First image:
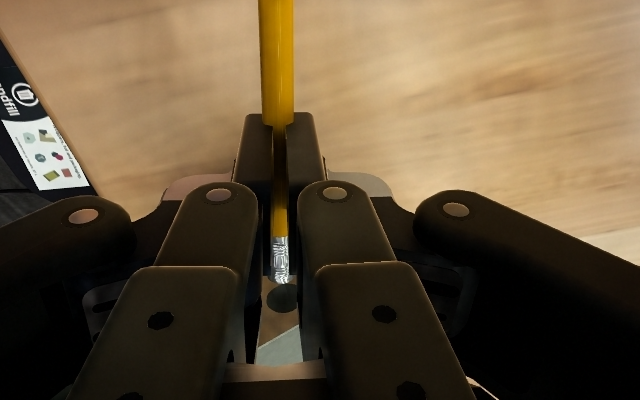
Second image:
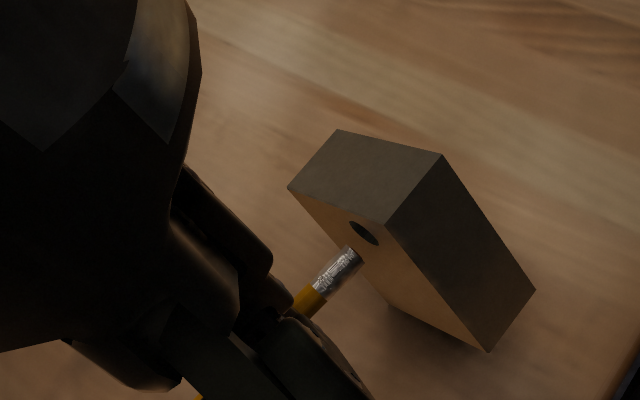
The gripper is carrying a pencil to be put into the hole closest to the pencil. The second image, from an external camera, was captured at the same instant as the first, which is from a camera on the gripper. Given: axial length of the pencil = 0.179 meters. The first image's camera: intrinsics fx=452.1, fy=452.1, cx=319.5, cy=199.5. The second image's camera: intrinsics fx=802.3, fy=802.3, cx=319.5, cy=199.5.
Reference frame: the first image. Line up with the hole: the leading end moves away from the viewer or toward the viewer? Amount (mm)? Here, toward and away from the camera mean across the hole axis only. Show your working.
The first image: leading end at (280, 276), hole at (285, 297)
The second image: leading end at (357, 252), hole at (363, 233)
Let g be the gap along the axis, d the offset away from the first image's camera, and s the offset to the right in the first image
s ≈ 0.4 mm
In the first image it looks 6.0 mm out along the axis: 0.66 g + 0.75 d = 6.0
In the second image it looks 5.4 mm out along the axis: 0.97 g + 0.19 d + 0.14 s = 5.4
Solving: g = 4.8 mm, d = 3.8 mm
So: 3.8 mm toward
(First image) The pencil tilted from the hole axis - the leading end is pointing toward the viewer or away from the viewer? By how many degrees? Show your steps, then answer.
If it were straight, the pencil would be seen about 44° from end-on
It's seen about 51° from end-on
Its tail end leans 51 - 44 = 7° away from the viewer, so its leading end points toward the viewer
So: 7° toward
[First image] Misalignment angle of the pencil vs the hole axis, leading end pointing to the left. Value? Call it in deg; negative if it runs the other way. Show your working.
Leading end at (280, 276)
50 mm back along its center line: (277, 101)
If it were straight, that would be at (237, 116)
The difference has a component of 43.5 px to the right
At about 4.57 px/mm, that's 43.5 / 4.57 = 9.5 mm
Its tail end leans asin(9.5 / 50) = 11° that way, so its leading end points to the left
So: 11
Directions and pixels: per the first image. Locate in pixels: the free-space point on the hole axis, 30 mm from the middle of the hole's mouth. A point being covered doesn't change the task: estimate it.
(262, 216)
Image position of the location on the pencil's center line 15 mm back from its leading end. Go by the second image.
(319, 290)
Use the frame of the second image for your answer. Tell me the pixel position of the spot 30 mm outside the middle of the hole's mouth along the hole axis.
(296, 315)
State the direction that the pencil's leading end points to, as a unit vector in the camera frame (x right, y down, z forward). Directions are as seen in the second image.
[0.70, -0.71, 0.03]
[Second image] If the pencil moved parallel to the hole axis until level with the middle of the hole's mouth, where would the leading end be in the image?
(367, 239)
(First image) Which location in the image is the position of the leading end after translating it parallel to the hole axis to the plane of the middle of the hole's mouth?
(283, 287)
